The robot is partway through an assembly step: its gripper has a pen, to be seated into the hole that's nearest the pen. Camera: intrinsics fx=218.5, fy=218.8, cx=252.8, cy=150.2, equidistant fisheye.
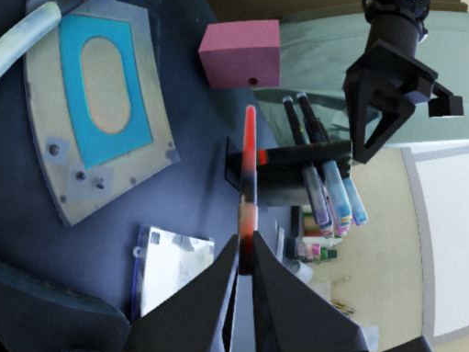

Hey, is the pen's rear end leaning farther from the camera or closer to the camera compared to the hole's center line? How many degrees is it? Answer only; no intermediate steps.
14° closer
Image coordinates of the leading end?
[250, 107]
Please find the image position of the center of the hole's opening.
[252, 81]
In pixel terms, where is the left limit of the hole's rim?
[247, 81]
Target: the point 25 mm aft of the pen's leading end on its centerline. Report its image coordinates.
[250, 127]
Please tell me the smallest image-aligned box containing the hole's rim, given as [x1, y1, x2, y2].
[247, 77, 258, 84]
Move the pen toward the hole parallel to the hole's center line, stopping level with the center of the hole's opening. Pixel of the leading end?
[252, 80]
